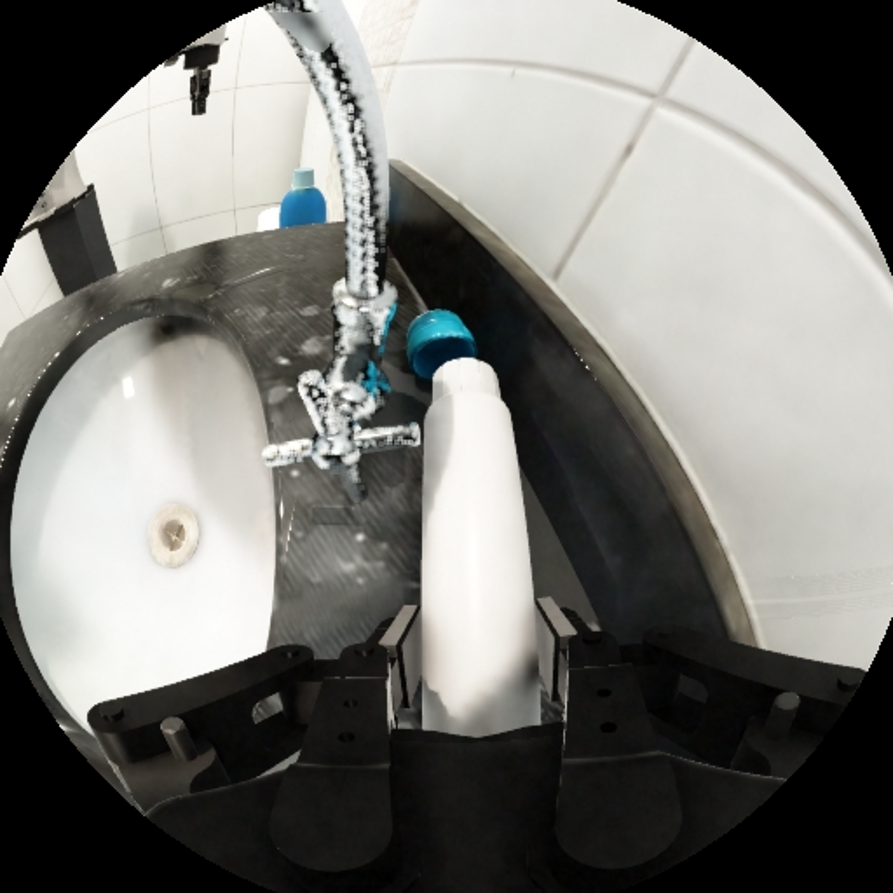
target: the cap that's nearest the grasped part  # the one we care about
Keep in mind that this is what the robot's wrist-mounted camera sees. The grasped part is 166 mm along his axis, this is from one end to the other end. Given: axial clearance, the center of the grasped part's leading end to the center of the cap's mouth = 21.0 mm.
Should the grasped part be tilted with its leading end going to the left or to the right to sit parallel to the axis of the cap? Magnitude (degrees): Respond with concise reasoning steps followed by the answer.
Leading end at (464,381)
50 mm back along its center line: (470,466)
If it were straight, that would be at (494,469)
The difference has a component of 22.1 px to the left
At about 2.3 px/mm, that's 22.1 / 2.3 = 9.6 mm
Its back end leans asin(9.6 / 50) = 11° that way, so its leading end points to the right
So: left, 11°
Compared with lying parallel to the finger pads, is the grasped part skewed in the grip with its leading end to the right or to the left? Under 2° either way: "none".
none
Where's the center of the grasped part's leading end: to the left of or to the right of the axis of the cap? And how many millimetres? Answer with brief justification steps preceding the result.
Leading end at (464,381), cap at (444,359)
Gap along the axis ≈ 21.0 mm
Pushed straight in, it lands at (454,352)
Its miss has a component of 11.6 px to the right
Scale that way ≈ 1.8 px/mm
Offset = 11.6 / 1.8 = 6.4 mm
So: right, 6.4 mm
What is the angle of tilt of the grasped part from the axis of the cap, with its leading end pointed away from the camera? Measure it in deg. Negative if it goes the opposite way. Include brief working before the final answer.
If it were straight, the grasped part would be seen about 54° from end-on
It's seen about 46° from end-on
Its back end leans 54 - 46 = 8° nearer to the camera, so its leading end points further from the camera
So: +8
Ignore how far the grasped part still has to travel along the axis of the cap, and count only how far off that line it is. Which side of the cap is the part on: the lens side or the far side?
the lens side
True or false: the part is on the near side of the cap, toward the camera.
True
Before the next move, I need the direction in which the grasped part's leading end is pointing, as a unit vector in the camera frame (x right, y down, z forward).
[-0.02, -0.84, 0.55]
